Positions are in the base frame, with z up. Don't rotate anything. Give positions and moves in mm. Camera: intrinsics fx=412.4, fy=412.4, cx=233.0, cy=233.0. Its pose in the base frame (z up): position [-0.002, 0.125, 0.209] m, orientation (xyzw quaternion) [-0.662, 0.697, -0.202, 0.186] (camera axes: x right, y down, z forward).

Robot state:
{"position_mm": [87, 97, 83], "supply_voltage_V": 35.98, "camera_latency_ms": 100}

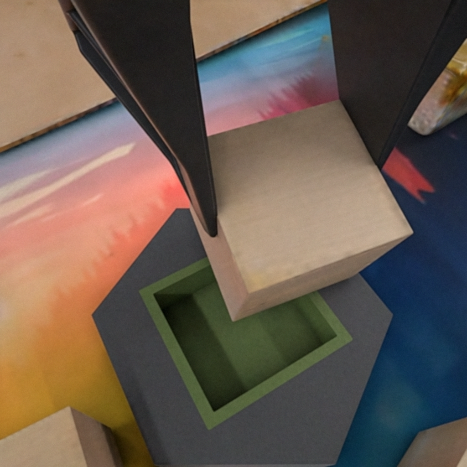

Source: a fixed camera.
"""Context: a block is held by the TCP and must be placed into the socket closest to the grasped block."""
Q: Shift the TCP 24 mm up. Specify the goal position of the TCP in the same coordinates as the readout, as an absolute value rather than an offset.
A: [87, 97, 107]
